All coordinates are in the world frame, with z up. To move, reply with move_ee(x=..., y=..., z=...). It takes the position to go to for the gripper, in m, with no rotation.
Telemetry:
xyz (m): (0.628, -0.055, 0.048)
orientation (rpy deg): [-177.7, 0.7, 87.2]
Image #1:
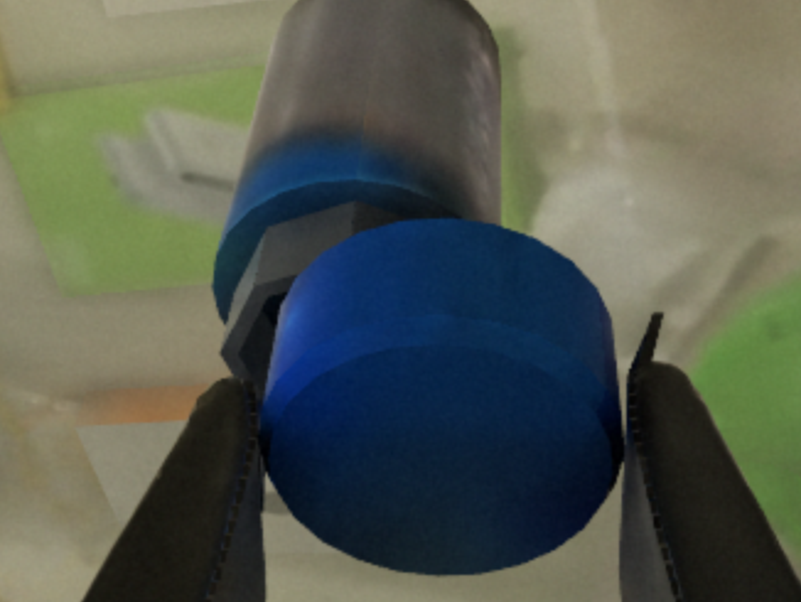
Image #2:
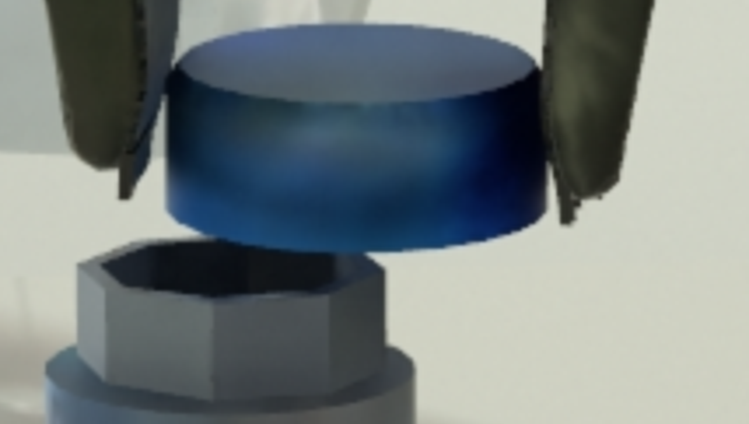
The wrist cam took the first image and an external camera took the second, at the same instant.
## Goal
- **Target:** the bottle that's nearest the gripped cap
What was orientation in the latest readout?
[-177.7, 0.7, 87.2]
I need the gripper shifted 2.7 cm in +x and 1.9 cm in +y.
move_ee(x=0.655, y=-0.036, z=0.048)
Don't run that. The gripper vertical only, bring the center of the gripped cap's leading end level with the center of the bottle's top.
move_ee(x=0.628, y=-0.055, z=0.045)
